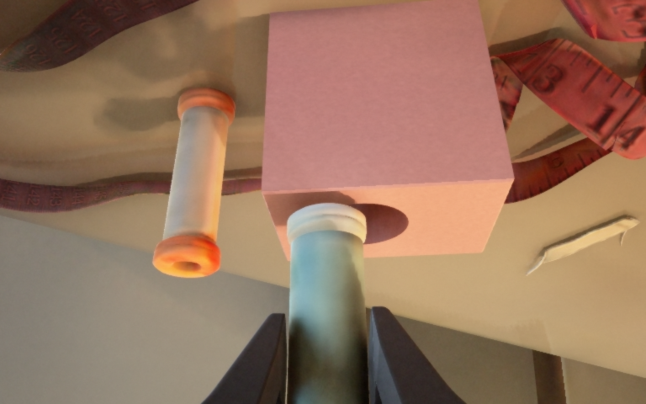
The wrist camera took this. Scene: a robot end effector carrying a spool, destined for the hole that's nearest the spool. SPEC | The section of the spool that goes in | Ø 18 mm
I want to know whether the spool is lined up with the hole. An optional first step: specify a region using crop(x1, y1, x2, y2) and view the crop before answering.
crop(190, 74, 520, 404)
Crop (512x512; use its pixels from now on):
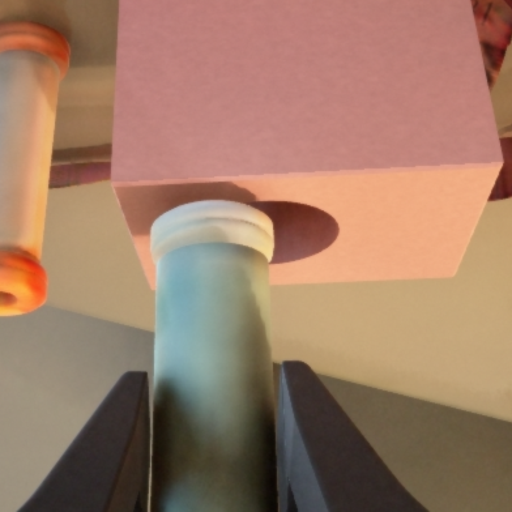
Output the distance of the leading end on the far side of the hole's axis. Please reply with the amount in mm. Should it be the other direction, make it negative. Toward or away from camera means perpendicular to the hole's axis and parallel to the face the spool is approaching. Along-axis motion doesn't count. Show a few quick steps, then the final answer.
Leading end at [211, 224], hole at [265, 235]
Gap along the axis ≈ 2.8 mm
Pushed straight in, it lands at [211, 208]
Its miss has a component of 28.7 px closer to the camera
Scale that way ≈ 2.91 px/mm
Offset = 28.7 / 2.91 = 9.9 mm
=> -9.9
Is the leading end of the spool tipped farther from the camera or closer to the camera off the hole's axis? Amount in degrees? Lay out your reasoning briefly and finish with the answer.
Leading end at [211, 224]
30 mm back along its center line: [213, 428]
If it were straight, that would be at [215, 428]
The difference has a component of 0.2 px farther from the camera
At about 1.83 px/mm, that's 0.2 / 1.83 = 0.1 mm
Its rear end leans asin(0.1 / 30) = 0° that way
=> 0 degrees
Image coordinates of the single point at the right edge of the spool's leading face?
[273, 223]
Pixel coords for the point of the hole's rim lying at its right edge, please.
[339, 232]
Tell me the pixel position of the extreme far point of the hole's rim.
[264, 264]
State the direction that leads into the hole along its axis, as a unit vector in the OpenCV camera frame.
[-0.01, -0.88, 0.48]
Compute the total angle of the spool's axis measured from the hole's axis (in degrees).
1 degree
